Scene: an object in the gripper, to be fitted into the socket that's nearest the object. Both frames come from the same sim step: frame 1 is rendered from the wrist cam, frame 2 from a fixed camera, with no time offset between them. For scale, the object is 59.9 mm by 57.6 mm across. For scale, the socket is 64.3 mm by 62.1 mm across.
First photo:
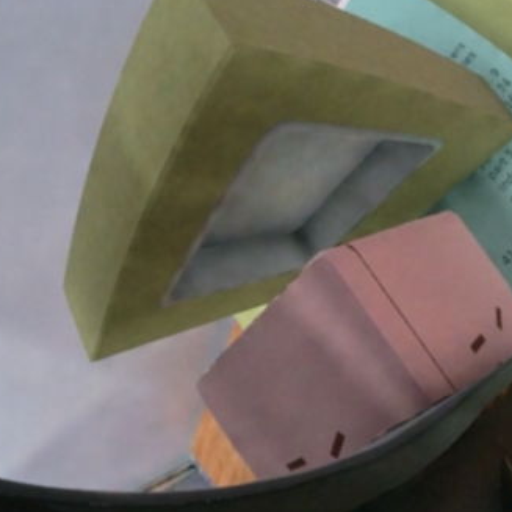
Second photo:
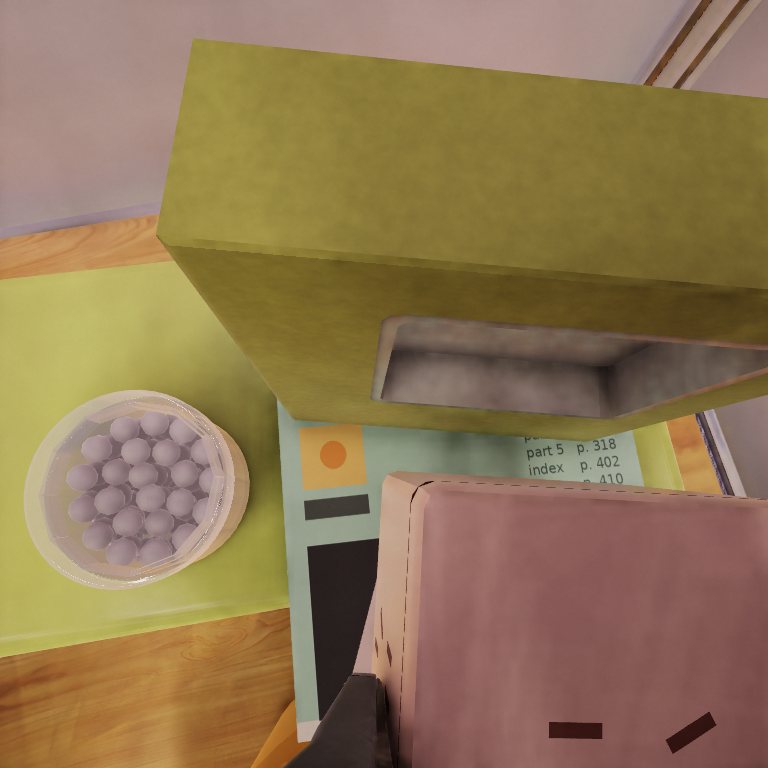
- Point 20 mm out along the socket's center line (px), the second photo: [536, 478]
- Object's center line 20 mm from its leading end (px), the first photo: [369, 359]
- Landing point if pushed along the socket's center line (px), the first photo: [281, 222]
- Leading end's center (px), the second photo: [551, 482]
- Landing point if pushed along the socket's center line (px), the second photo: [550, 374]
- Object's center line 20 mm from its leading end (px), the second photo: [550, 593]
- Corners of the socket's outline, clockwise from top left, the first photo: [276, 130], [439, 145], [315, 263], [164, 304]
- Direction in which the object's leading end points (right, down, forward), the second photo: [0.06, -0.99, 0.15]

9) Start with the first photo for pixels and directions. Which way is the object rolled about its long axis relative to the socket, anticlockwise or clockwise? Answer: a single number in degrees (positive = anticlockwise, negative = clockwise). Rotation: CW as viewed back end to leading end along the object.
-2.0
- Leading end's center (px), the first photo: [322, 291]

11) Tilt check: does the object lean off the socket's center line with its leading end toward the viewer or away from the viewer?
Toward
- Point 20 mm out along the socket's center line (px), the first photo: [339, 281]
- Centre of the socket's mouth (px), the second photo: [536, 383]
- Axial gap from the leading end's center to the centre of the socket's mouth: 21 mm

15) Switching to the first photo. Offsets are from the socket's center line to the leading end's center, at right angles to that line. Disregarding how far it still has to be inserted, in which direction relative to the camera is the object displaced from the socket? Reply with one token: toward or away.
toward
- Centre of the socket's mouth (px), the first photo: [302, 219]

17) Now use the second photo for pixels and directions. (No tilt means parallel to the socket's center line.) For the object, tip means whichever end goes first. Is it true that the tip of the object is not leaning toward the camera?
No

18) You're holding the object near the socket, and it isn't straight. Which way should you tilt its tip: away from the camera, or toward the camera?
away

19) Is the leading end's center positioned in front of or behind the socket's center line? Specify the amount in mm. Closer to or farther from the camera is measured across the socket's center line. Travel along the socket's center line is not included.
7 mm in front

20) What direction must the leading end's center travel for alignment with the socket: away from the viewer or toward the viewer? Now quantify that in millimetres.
7 mm away
